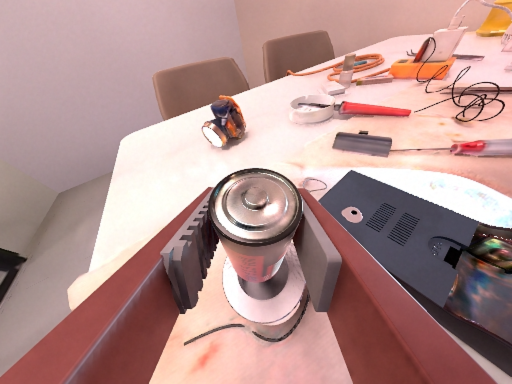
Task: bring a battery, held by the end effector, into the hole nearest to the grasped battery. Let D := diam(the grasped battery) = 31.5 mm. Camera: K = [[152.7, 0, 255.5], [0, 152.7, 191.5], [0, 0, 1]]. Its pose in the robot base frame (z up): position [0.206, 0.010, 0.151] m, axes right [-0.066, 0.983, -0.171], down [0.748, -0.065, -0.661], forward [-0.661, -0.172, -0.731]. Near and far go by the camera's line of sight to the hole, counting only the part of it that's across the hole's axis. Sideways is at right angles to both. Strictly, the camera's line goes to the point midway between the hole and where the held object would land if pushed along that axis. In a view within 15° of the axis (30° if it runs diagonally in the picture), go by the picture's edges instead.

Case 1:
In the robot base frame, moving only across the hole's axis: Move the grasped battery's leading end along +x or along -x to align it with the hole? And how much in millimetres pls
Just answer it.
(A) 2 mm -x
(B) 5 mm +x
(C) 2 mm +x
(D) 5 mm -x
B

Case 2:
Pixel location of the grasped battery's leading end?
[256, 253]

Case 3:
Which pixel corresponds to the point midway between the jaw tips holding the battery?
[256, 207]

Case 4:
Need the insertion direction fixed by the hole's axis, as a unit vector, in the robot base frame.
[0.00, 0.00, -1.00]

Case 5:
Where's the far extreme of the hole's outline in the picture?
[251, 246]

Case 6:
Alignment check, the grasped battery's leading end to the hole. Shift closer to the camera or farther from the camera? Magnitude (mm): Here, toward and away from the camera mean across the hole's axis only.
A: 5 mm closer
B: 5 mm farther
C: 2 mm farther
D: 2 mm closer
A

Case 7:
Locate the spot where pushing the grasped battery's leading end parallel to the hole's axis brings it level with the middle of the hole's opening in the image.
[259, 260]

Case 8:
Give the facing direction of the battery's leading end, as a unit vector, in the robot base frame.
[-0.04, -0.17, -0.99]

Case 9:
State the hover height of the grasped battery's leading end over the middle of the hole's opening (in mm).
13

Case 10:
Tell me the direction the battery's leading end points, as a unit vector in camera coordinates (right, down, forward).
[0.01, 0.63, 0.77]

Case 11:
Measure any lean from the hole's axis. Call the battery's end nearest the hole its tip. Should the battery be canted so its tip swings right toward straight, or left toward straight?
Right

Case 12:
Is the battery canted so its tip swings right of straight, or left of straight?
Left

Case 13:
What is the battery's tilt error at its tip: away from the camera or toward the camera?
The tip is off by 7° away from the camera.

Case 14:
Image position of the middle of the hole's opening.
[262, 268]
